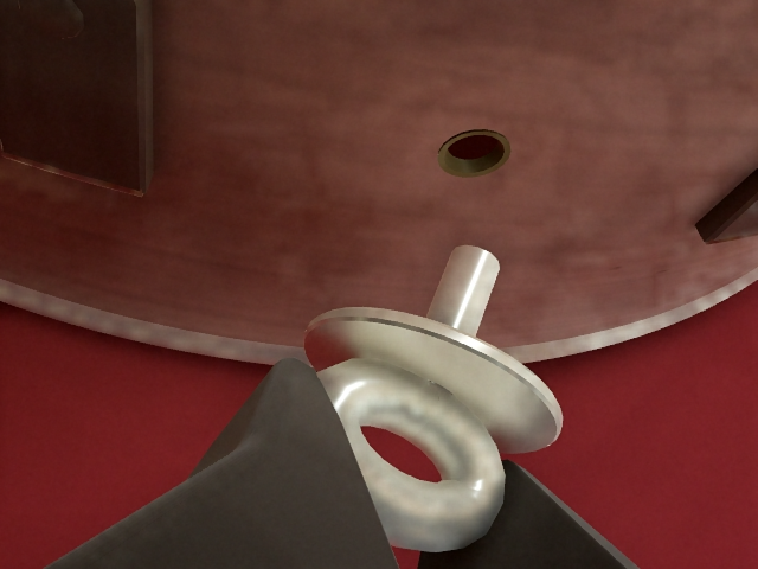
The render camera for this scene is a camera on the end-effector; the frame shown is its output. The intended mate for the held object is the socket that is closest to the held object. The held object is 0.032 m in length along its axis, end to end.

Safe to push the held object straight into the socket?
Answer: Not yet. Tilt the held object's back end 24° to the right and 6° away from the viewer, pivoting on its leading end. Shift the held object 2 mm to the right and 7 mm toward the viewer. Then guide it straight in.
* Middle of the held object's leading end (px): (475, 260)
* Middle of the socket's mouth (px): (474, 155)
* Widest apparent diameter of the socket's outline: 58 px
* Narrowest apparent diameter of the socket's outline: 35 px
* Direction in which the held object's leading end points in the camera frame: [0.36, -0.81, 0.45]
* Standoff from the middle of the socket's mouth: 9 mm
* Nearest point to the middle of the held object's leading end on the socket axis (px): (485, 227)
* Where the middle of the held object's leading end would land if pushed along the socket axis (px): (465, 192)
